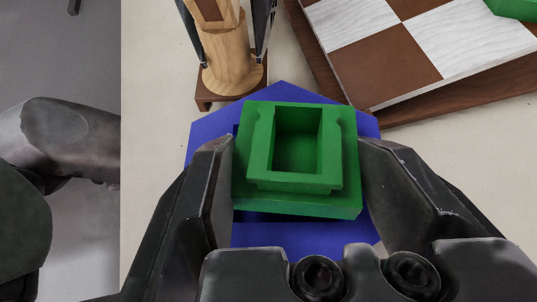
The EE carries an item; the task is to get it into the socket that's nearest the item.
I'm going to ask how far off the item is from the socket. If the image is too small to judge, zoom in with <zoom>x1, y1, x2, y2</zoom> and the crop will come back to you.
<zoom>180, 12, 470, 302</zoom>
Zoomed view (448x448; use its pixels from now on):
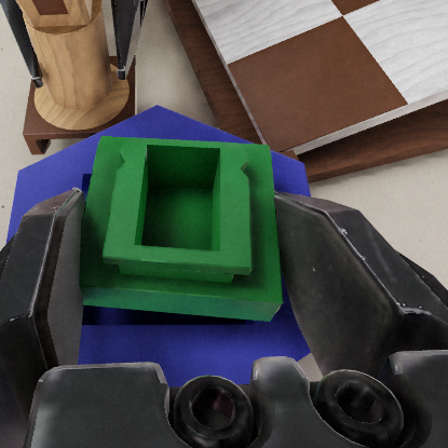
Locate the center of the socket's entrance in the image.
x=159, y=241
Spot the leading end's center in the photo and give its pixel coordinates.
x=177, y=230
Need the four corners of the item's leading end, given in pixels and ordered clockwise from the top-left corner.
x=105, y=159, x=261, y=168, x=270, y=322, x=77, y=304
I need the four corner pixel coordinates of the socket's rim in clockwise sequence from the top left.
x=82, y=173, x=235, y=169, x=254, y=324, x=70, y=325
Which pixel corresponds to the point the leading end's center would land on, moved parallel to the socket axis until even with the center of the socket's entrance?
x=176, y=240
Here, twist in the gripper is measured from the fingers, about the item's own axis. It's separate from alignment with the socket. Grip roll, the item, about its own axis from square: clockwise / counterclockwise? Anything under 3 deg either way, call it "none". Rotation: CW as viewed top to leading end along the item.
Clockwise
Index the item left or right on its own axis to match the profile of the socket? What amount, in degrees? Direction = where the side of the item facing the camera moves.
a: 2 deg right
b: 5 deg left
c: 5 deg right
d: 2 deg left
c
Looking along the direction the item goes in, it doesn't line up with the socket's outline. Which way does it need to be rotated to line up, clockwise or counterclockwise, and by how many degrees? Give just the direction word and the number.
counterclockwise 5
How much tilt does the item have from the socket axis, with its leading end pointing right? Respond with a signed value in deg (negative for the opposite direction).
-1
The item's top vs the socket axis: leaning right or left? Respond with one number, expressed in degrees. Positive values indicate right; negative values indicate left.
1
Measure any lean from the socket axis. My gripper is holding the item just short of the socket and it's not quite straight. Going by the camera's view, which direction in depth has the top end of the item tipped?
Away from the camera
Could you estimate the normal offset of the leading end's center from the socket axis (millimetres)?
4.7 mm
